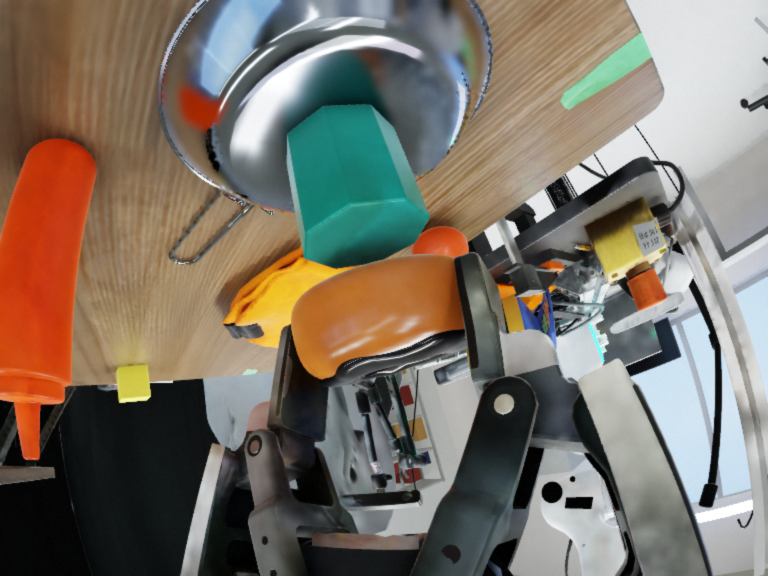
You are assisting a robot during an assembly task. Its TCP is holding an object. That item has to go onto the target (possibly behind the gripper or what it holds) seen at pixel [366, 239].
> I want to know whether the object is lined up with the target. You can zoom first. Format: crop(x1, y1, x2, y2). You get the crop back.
crop(240, 150, 530, 440)
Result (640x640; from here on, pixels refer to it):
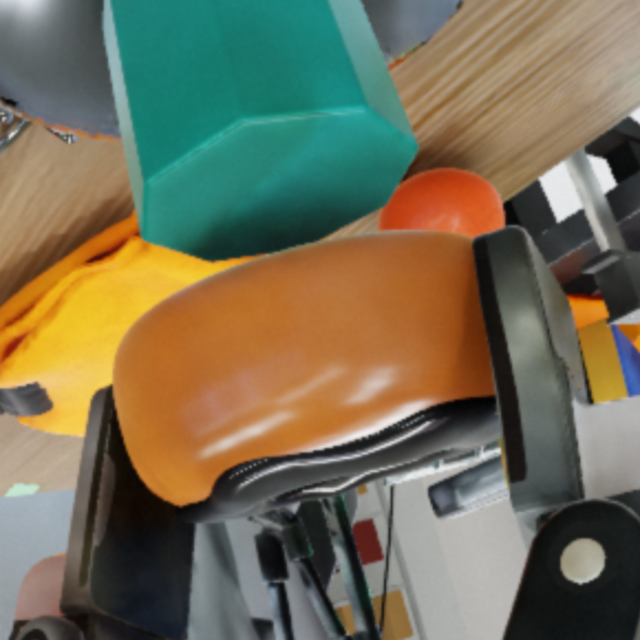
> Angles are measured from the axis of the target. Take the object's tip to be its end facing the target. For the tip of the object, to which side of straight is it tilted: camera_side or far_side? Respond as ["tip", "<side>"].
["tip", "camera_side"]
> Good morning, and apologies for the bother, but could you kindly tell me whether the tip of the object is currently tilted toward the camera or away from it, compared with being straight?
Toward
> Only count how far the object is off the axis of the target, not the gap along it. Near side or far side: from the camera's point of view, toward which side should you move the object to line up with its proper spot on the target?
Near side
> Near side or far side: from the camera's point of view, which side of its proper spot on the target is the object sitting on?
Far side
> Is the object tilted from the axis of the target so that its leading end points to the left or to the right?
right
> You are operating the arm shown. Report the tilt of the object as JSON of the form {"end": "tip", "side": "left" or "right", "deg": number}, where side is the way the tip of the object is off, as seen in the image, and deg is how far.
{"end": "tip", "side": "right", "deg": 2}
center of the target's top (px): (278, 196)
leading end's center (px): (302, 298)
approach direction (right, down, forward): [-0.26, -0.91, 0.33]
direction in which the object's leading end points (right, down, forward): [-0.24, -0.94, 0.25]
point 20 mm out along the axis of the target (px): (317, 332)
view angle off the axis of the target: 63°
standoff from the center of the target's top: 9.7 mm
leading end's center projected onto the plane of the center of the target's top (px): (285, 240)
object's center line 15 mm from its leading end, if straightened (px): (329, 393)
